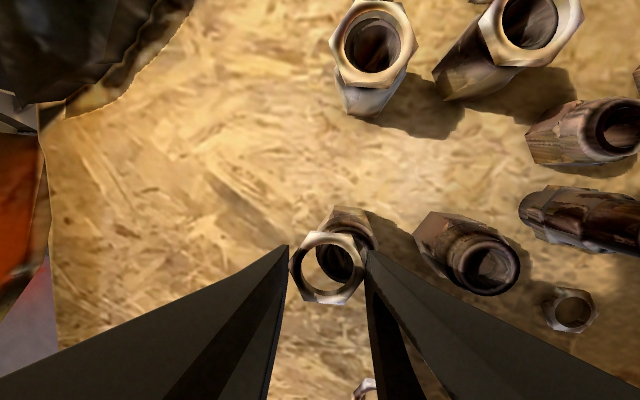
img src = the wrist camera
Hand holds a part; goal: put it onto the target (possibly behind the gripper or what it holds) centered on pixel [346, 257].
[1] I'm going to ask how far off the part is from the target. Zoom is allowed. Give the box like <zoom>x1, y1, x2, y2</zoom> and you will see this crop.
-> <zoom>240, 190, 430, 380</zoom>
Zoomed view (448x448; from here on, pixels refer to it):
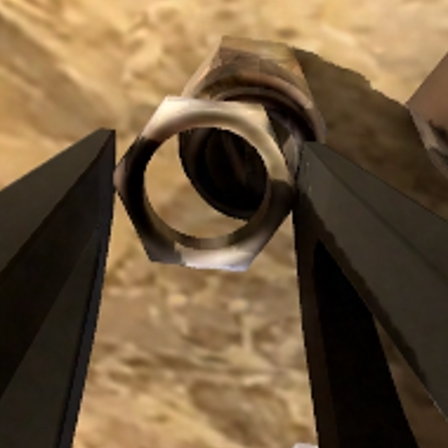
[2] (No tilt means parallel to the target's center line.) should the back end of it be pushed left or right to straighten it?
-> left
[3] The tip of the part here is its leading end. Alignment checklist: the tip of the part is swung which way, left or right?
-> left
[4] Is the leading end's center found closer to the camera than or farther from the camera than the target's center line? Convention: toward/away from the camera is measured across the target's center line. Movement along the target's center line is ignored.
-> Farther
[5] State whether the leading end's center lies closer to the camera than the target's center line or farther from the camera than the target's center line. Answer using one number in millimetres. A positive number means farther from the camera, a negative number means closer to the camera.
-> 3.0
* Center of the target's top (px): [251, 158]
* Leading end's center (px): [206, 179]
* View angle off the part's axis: 21 deg
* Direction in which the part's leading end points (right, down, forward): [0.00, -0.10, 0.99]
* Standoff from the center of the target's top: 2.8 mm
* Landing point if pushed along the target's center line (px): [207, 172]
